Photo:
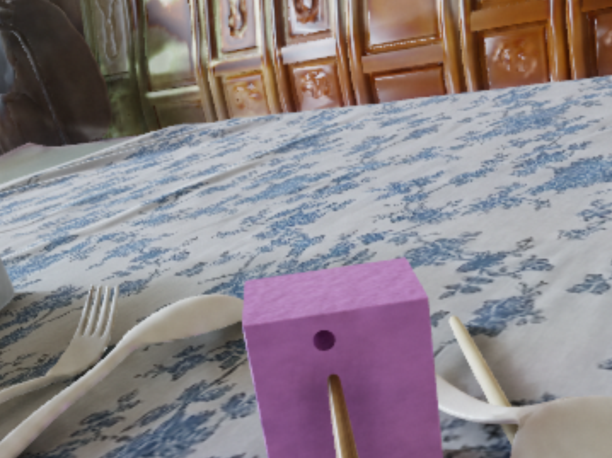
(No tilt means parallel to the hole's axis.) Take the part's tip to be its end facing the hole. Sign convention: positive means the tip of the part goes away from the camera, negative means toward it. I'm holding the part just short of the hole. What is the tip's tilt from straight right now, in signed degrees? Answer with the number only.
-9

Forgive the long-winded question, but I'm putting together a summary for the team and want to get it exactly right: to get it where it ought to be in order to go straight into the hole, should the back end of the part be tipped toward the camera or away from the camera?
Toward

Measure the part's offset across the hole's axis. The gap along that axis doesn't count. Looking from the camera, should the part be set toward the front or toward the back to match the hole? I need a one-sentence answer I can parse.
It should be set toward the front.

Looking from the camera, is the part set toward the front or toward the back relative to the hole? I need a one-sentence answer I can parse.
It is set toward the back.

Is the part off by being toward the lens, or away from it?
Away from the lens, 8 mm.
